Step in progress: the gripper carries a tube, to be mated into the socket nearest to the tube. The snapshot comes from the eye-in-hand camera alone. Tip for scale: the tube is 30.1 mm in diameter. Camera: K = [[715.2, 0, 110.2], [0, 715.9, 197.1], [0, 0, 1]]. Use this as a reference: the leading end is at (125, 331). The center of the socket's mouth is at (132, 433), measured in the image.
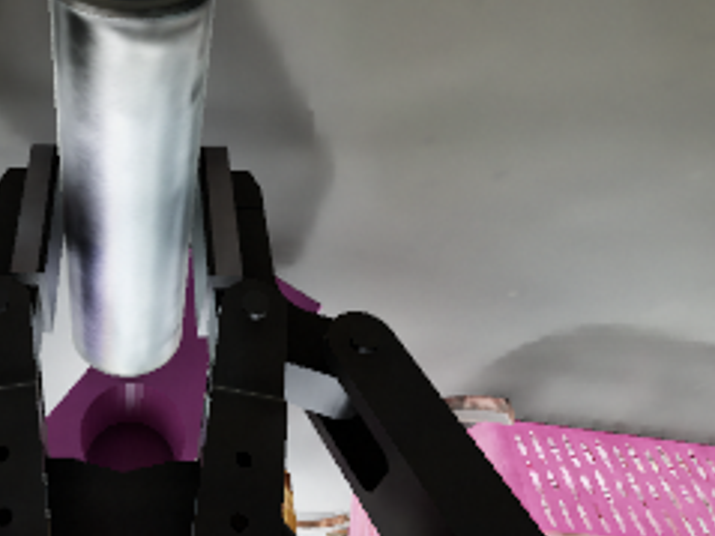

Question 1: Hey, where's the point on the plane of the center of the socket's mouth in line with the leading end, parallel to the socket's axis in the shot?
(123, 390)
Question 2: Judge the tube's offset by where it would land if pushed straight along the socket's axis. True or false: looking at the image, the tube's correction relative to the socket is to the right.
True
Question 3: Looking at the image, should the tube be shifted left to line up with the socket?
No
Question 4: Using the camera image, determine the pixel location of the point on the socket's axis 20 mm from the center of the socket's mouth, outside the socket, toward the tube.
(134, 410)
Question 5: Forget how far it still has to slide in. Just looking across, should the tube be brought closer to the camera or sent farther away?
closer
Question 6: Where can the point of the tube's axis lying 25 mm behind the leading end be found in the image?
(126, 268)
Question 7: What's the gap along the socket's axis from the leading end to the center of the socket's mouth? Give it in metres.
Hard to tell at this size: about 0.0340 to 0.0580 m. A closer look would settle it.
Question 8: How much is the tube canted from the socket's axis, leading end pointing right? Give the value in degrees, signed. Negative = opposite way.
1
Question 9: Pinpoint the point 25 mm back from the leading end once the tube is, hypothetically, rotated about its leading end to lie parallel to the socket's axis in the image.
(127, 286)
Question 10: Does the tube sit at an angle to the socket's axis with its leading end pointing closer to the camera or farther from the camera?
Closer
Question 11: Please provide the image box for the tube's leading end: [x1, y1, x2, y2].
[70, 290, 180, 378]
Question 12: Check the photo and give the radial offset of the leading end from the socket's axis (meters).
0.0141
